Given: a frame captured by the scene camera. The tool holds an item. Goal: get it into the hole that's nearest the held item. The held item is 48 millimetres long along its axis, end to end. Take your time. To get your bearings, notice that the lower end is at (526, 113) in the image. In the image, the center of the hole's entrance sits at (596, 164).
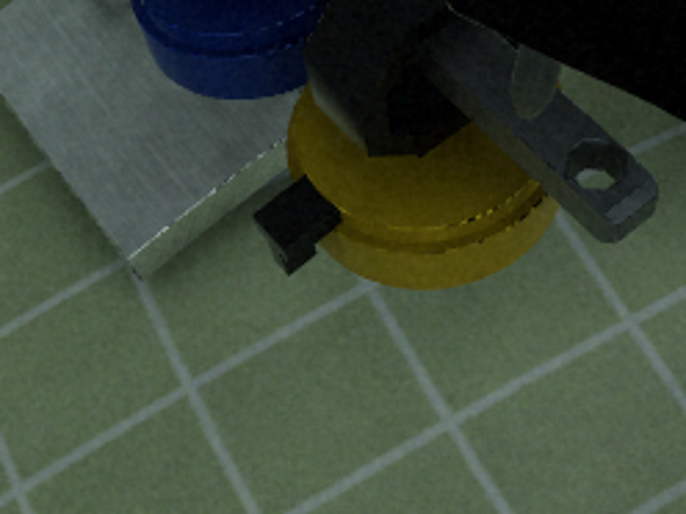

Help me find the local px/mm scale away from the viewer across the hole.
6.7
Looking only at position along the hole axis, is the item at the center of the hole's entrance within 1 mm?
no
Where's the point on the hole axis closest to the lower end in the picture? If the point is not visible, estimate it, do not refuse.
(601, 123)
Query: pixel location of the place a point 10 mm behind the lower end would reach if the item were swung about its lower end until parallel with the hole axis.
(527, 62)
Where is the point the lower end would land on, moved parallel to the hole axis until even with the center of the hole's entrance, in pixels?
(525, 155)
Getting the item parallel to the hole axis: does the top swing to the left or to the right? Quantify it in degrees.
left, 7°
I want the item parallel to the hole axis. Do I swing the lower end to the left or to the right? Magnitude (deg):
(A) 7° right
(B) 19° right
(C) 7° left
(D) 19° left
A
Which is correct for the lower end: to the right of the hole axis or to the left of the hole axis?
left
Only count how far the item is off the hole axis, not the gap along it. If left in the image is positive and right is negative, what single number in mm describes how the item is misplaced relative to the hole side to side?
+8.9 mm
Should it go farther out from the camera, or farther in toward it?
Farther in toward the camera, 0.9 mm.
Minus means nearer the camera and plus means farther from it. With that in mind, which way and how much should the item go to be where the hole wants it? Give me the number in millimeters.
-0.9 mm
